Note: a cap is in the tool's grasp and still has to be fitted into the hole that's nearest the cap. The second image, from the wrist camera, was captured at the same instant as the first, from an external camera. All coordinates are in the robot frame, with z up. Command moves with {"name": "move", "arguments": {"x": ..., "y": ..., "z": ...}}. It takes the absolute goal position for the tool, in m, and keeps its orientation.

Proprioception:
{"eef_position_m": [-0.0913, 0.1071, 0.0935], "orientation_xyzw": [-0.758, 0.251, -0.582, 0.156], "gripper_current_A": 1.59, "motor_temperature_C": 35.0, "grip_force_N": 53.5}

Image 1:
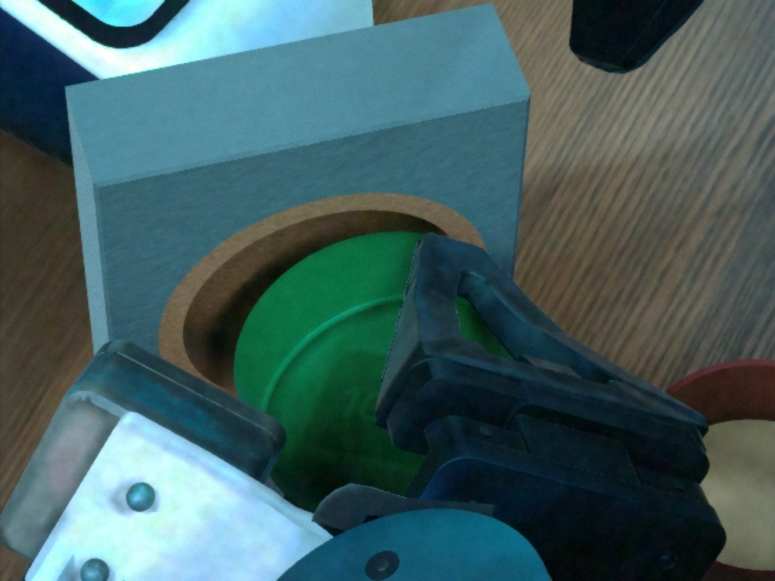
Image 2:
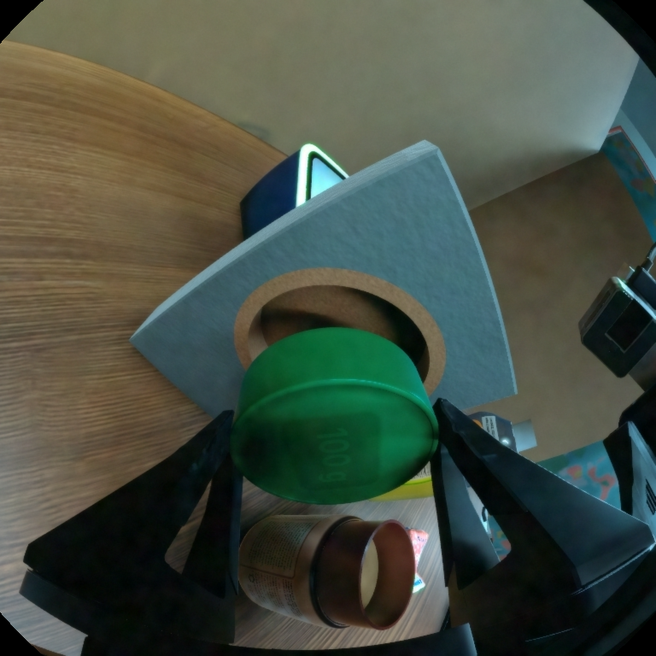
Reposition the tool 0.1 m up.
{"name": "move", "arguments": {"x": -0.0913, "y": 0.1071, "z": 0.1935}}
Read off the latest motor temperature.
35.0 C
